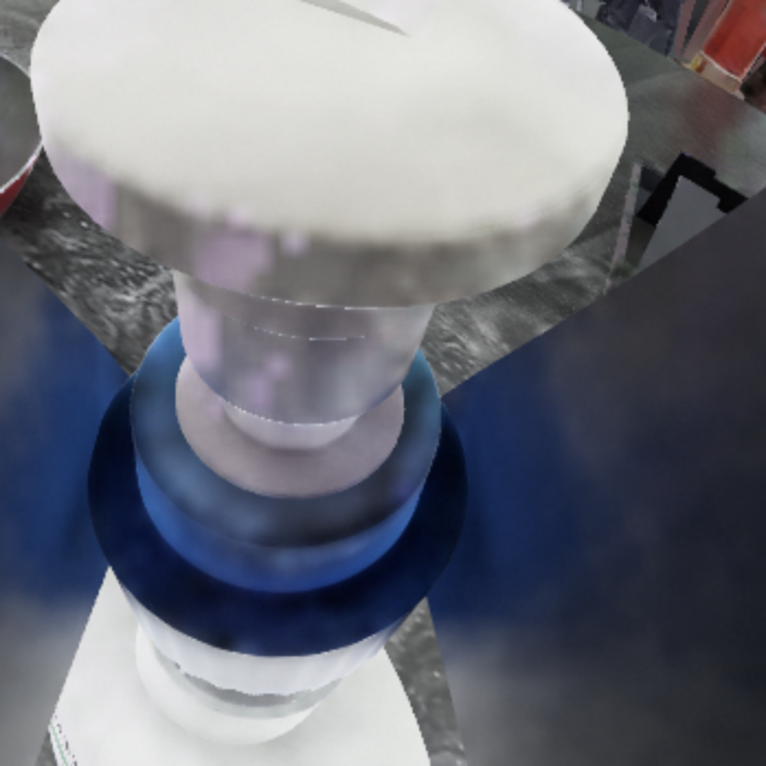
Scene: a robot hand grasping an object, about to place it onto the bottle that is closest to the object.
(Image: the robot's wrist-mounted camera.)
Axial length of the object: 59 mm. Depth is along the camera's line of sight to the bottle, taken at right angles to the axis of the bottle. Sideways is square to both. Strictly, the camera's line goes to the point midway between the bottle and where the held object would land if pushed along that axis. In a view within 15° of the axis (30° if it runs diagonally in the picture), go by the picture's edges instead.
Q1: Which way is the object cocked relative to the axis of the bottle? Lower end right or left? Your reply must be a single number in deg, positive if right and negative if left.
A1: 6

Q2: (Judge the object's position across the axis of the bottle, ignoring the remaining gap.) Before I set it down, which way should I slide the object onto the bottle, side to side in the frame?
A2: Right

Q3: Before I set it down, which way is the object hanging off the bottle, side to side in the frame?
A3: Left

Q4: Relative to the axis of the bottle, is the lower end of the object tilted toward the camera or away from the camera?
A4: Away

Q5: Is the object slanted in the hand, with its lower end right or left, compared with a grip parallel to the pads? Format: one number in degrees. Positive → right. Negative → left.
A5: 1

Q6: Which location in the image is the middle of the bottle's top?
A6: (254, 616)

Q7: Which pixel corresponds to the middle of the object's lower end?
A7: (270, 552)

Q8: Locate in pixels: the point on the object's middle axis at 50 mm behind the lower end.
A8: (320, 167)

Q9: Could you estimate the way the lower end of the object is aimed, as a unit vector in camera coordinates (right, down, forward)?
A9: [-0.03, 0.65, 0.76]

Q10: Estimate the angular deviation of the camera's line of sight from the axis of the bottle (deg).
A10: 27°

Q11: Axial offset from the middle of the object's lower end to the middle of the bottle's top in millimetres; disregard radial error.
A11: 16 mm

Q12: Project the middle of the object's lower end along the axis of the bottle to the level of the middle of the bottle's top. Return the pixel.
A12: (239, 612)

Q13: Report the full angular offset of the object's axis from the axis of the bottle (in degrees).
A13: 14°
